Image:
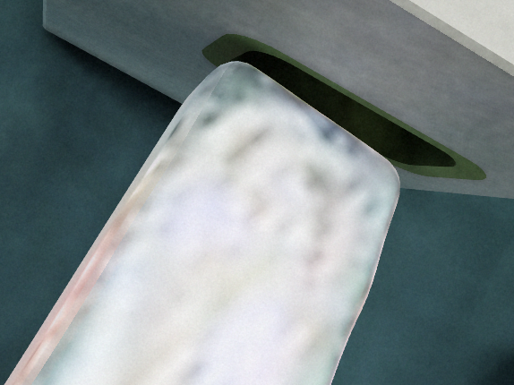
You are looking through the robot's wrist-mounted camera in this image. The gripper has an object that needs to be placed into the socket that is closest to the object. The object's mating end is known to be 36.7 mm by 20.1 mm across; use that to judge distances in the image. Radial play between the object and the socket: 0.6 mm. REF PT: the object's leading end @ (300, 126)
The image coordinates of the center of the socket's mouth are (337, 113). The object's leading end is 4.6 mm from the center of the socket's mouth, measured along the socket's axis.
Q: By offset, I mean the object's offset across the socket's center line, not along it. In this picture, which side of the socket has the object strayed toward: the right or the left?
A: It has strayed toward the left.
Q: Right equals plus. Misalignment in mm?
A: -4.5 mm
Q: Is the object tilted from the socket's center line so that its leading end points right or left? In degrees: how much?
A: 0°
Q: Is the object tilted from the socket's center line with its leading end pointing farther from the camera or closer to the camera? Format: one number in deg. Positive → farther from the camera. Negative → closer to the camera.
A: 20
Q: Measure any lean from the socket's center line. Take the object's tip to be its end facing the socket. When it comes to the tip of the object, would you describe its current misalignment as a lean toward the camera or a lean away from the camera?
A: Away
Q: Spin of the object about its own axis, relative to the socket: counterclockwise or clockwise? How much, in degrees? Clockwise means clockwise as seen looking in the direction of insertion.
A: Counterclockwise, 1°
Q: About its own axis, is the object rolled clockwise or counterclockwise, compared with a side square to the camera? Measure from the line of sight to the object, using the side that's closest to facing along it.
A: Clockwise
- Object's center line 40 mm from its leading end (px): (188, 350)
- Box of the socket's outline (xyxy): [220, 45, 471, 167]
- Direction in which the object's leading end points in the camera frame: [0.46, -0.77, 0.44]
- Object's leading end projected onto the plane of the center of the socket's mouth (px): (312, 101)
